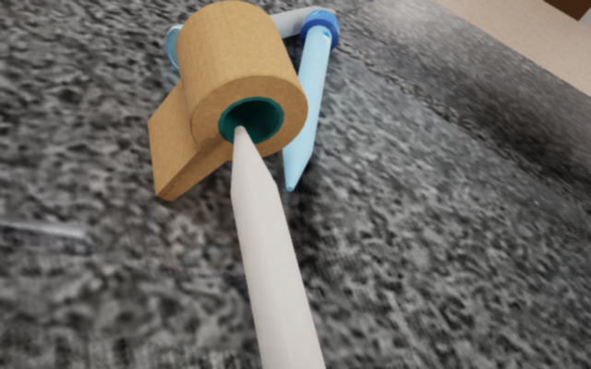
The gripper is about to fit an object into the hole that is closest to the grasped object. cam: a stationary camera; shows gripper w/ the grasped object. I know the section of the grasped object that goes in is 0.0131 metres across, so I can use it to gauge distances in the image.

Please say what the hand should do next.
Swing the object's rear end 2° right and 6° closer to the camera, pivoting on its leading end. Shift the object 4.0 mm right. Then guide it straight in.
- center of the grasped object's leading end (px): [239, 128]
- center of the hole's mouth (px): [251, 122]
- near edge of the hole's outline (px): [245, 101]
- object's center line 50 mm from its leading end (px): [275, 287]
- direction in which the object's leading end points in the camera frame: [-0.24, -0.85, 0.47]
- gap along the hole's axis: 1.8 mm
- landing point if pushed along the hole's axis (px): [238, 124]
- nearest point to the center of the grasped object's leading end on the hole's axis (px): [252, 126]
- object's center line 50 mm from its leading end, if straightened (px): [281, 278]
